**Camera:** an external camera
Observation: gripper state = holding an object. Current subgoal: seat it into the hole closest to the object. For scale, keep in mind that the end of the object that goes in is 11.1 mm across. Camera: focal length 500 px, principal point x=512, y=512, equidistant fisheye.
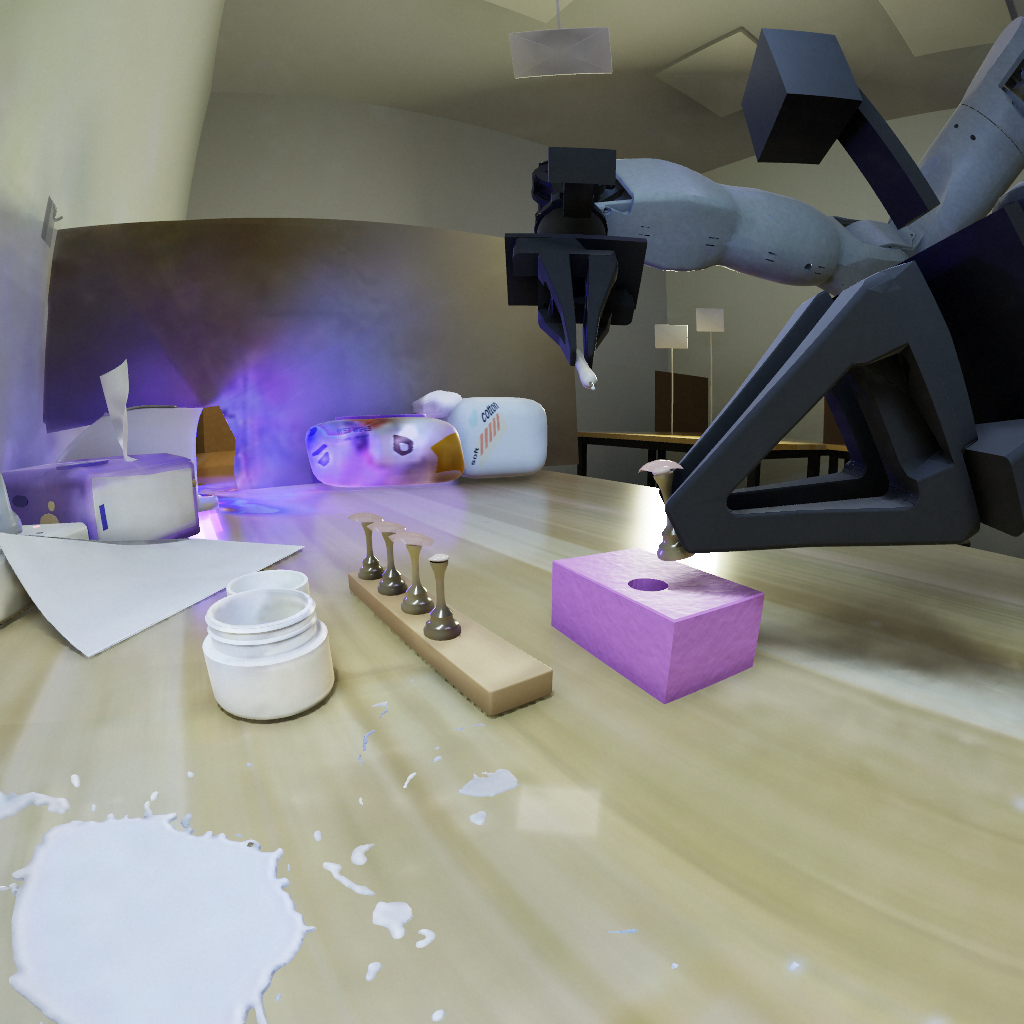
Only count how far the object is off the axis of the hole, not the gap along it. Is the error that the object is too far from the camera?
No

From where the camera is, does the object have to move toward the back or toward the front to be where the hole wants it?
back

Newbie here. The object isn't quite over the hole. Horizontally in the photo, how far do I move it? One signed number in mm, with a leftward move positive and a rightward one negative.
+7.7 mm

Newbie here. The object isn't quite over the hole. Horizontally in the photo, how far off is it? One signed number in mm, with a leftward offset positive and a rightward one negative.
-7.7 mm

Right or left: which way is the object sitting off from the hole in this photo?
right

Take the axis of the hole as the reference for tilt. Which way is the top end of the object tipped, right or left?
It's tipped left.
